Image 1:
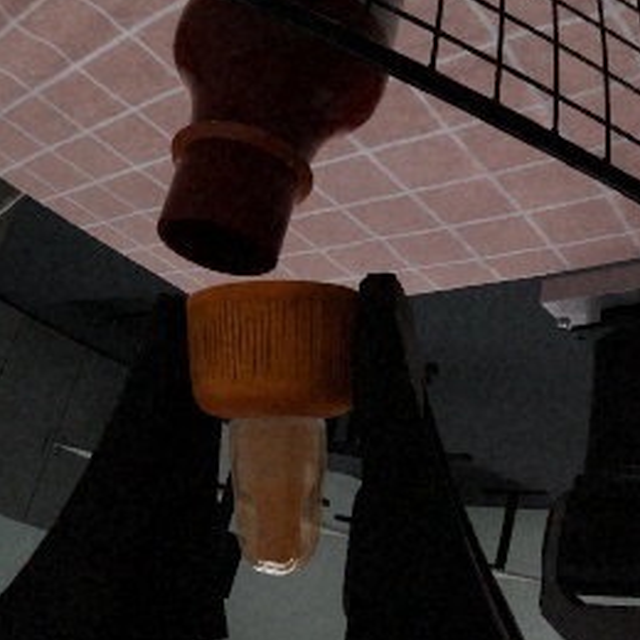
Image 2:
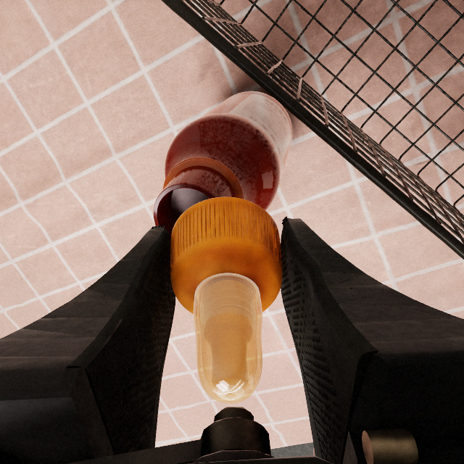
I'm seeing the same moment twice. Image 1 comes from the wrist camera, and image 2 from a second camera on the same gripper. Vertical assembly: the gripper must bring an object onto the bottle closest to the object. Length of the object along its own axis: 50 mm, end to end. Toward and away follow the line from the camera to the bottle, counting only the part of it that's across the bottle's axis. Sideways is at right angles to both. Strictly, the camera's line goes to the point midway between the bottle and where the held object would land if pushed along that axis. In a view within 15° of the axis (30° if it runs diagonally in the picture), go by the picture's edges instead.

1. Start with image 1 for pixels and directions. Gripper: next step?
Tilt the object's rear end 16° to the left and 6° toward the viewer, pivoting on its leading end. Move the object 14 mm to the left and 4 mm away from the viewer. Then guide it straight on.
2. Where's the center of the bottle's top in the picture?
[215, 248]
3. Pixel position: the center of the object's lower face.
[275, 301]
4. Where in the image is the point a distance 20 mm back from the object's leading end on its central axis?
[276, 410]
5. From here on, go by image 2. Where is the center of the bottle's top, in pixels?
[188, 219]
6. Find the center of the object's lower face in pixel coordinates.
[225, 240]
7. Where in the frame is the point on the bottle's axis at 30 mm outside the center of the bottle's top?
[154, 266]
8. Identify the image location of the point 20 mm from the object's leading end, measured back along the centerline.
[226, 289]
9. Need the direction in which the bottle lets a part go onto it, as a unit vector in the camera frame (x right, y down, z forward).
[0.19, -0.44, 0.88]
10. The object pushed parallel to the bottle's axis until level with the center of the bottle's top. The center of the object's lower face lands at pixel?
[230, 229]
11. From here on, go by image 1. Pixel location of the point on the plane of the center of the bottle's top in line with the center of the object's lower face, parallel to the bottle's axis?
[286, 261]
